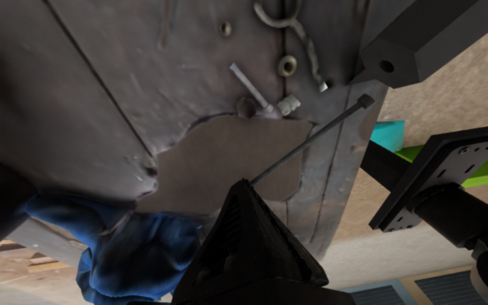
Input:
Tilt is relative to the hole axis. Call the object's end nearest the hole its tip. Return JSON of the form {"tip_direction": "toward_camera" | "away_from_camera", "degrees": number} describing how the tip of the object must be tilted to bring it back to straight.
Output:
{"tip_direction": "away_from_camera", "degrees": 3}

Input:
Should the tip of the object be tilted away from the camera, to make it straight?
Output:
Yes

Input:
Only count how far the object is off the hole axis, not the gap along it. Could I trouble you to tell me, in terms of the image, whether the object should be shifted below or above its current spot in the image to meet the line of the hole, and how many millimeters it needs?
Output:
Above, 7 mm

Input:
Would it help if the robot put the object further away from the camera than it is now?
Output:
Yes

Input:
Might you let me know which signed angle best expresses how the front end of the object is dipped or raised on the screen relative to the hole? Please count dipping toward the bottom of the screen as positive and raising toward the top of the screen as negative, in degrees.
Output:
+3°

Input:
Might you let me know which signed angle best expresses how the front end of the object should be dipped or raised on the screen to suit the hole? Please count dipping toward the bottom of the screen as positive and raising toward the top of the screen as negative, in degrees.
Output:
-3°

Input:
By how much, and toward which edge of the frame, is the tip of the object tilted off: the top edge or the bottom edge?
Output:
3° toward the bottom edge
